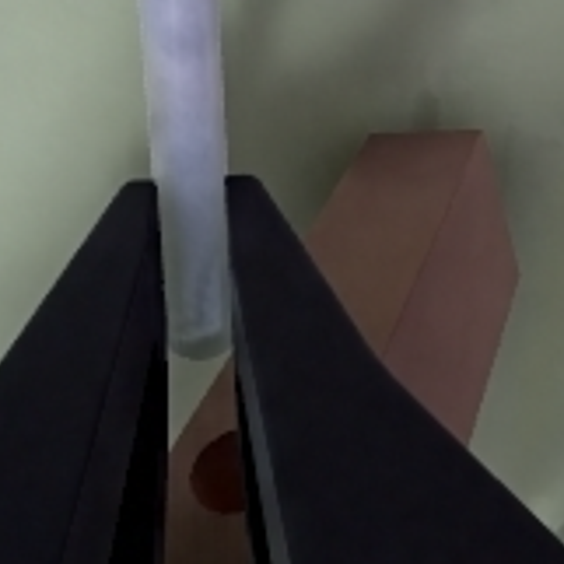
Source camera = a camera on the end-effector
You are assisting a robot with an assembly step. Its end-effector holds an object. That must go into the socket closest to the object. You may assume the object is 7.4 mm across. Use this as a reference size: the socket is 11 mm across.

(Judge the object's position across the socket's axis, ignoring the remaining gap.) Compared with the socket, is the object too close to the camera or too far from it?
Too far
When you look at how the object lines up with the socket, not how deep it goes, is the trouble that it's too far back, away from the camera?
Yes
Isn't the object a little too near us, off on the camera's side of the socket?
No
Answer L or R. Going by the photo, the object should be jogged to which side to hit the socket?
L
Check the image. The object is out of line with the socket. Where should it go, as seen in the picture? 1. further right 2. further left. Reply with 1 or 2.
2
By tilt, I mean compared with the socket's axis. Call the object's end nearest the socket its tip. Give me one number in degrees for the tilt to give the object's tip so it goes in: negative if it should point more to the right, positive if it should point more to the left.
-16°
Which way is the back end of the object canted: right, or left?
It's canted right.
